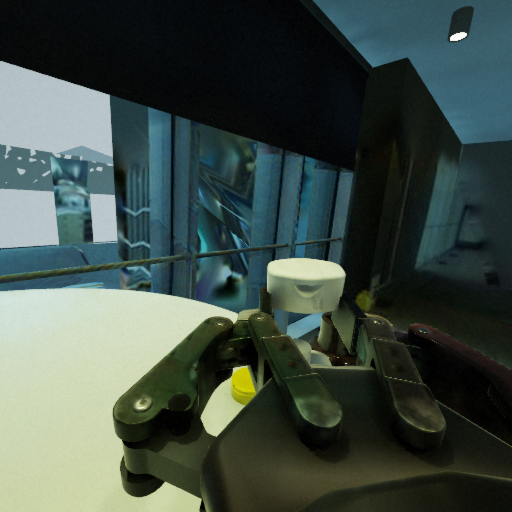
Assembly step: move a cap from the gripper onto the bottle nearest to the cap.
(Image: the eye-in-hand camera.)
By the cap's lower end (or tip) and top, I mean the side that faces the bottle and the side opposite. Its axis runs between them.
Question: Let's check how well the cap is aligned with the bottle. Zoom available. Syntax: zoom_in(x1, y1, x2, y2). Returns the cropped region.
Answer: zoom_in(230, 220, 380, 370)
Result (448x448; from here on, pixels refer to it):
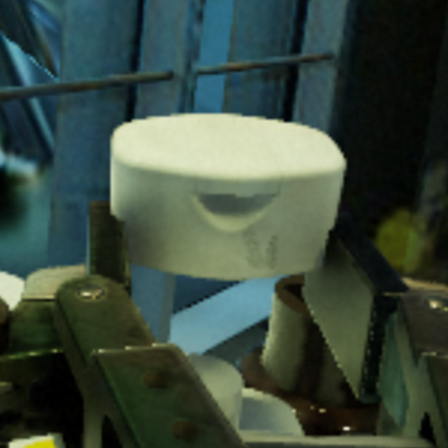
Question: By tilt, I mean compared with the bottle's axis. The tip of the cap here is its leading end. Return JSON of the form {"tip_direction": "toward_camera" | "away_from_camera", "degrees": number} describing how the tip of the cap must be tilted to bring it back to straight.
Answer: {"tip_direction": "toward_camera", "degrees": 11}
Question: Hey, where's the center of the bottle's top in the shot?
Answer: [202, 374]
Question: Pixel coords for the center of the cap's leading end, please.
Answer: [216, 239]
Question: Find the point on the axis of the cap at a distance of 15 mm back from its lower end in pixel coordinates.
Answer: [222, 177]
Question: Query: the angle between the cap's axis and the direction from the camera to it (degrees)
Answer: 59
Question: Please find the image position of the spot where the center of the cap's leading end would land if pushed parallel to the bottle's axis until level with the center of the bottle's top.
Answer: [202, 373]
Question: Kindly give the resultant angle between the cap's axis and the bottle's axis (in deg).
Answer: 11
